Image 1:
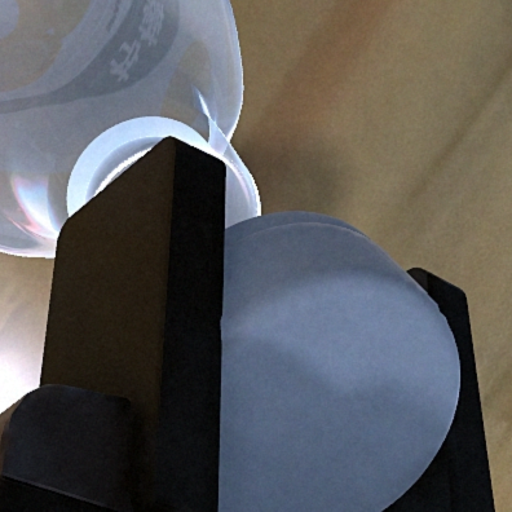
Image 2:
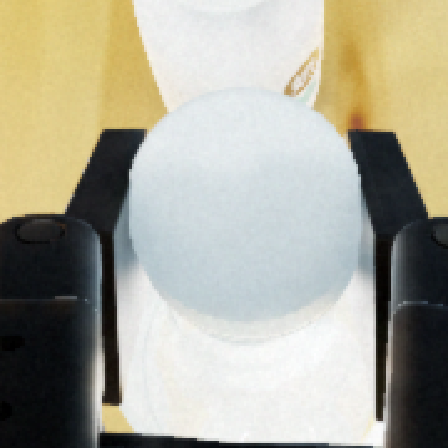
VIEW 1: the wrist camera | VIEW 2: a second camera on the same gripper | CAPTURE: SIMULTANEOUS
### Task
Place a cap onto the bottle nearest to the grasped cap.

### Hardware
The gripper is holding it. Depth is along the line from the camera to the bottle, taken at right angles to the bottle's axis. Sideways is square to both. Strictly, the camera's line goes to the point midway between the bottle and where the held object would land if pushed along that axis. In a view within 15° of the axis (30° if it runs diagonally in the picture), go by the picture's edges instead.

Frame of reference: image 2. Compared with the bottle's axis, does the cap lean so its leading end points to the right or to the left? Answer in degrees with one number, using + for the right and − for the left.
0
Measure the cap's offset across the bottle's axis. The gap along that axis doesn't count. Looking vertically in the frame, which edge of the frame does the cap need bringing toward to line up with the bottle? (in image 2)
The bottom edge
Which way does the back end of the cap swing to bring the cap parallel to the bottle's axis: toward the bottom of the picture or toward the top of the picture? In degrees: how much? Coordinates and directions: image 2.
1° down
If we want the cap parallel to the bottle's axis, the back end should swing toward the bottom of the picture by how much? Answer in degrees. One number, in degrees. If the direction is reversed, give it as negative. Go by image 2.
1
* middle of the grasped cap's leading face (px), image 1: (271, 340)
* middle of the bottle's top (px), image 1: (170, 227)
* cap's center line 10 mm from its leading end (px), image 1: (309, 389)
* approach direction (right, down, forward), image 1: [-0.32, -0.31, 0.89]
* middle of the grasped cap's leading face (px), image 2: (248, 224)
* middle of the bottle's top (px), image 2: (241, 270)
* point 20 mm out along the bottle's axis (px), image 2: (234, 244)
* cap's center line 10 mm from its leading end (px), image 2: (244, 205)
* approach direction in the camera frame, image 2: [0.15, 0.44, 0.88]
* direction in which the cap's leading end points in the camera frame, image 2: [0.16, 0.45, 0.88]
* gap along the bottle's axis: 29 mm
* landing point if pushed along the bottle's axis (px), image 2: (255, 265)
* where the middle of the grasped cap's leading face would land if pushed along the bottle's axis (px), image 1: (187, 229)
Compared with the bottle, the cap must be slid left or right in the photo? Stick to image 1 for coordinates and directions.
Left
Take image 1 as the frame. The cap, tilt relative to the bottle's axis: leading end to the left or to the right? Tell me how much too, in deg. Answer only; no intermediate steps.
1° left
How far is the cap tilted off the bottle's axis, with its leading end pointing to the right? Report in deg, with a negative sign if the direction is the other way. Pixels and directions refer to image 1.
-1
